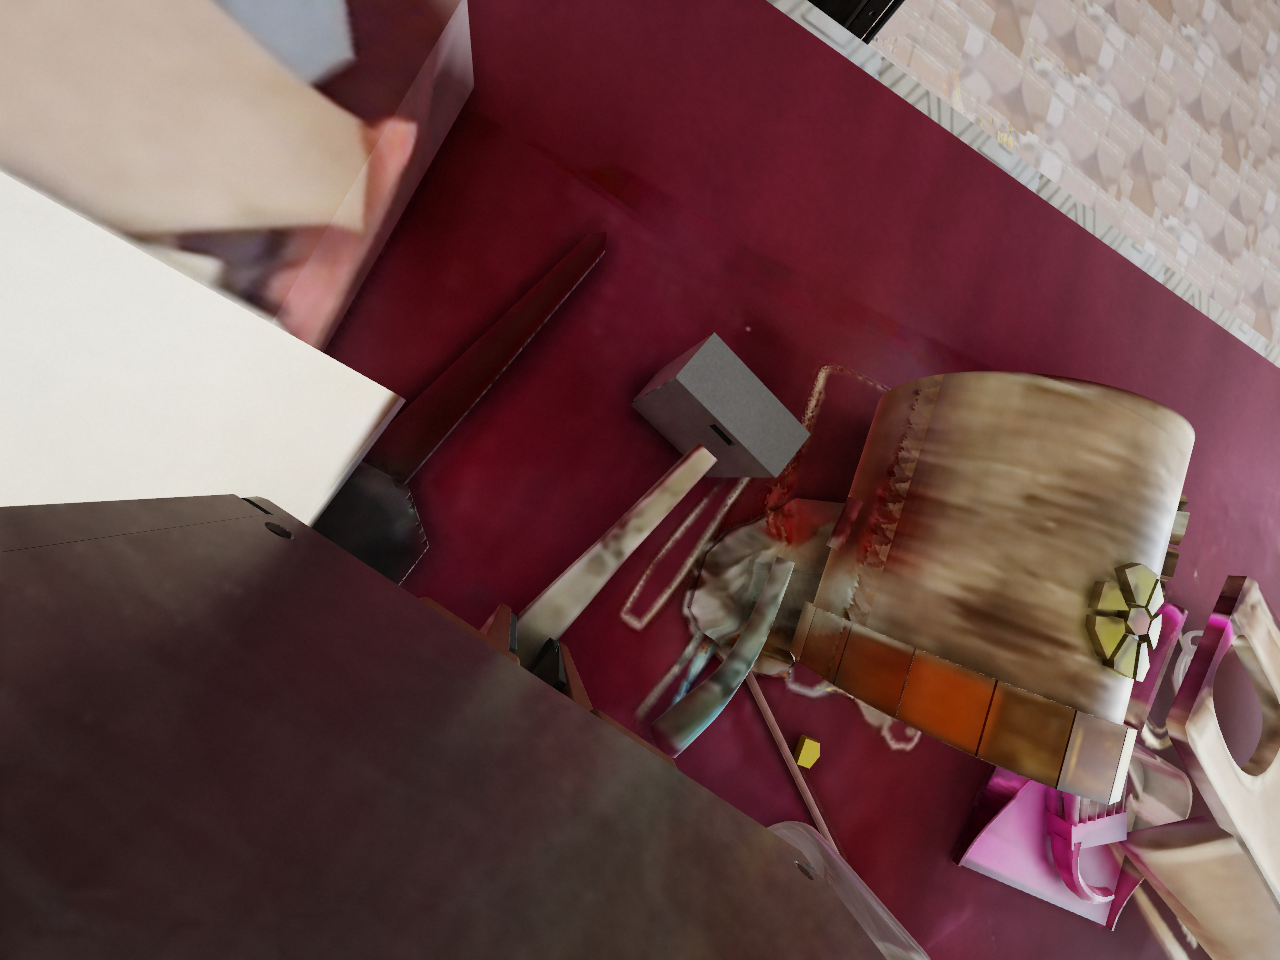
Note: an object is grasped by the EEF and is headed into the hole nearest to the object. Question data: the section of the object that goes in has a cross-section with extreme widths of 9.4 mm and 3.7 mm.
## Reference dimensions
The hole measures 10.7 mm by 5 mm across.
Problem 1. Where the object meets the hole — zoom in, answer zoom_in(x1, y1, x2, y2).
zoom_in(630, 370, 750, 490)
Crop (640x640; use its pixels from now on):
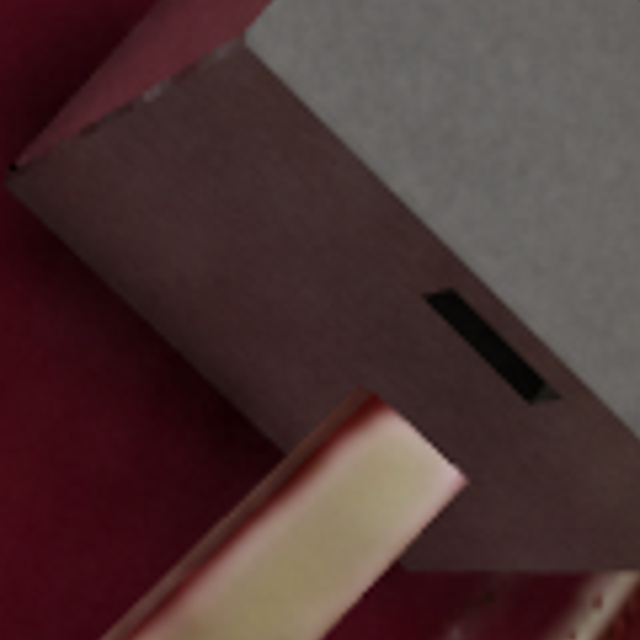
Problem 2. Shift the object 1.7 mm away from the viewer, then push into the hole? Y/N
No. Swing the object's rear end 4.1 deg to the right and 14.5 deg toward the viewer, pivoting on its leading end. Then make that move, and guide it straight in.
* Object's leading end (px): [414, 431]
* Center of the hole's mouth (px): [491, 347]
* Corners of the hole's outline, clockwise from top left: [420, 296], [453, 288], [564, 399], [529, 404]
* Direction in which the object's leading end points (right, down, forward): [0.68, -0.73, -0.08]
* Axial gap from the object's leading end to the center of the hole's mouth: 8.5 mm
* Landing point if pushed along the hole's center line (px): [492, 336]
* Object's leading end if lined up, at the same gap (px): [414, 441]
